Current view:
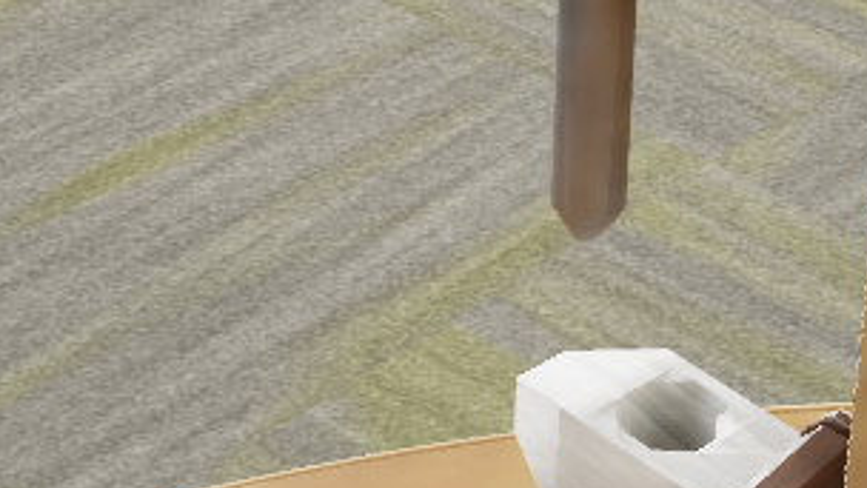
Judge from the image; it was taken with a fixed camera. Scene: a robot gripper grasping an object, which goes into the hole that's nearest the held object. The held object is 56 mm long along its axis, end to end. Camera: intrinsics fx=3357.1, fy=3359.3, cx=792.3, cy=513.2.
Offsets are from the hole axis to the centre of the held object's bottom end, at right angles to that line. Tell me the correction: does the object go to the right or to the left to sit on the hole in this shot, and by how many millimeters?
To the right, 8.0 millimeters

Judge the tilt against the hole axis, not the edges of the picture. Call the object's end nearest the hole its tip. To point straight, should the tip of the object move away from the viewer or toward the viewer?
toward

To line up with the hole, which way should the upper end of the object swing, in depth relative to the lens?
Away from the lens

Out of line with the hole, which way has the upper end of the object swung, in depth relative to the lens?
Toward the lens

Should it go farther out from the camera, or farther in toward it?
Farther in toward the camera, 3.7 mm.

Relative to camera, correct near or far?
Near
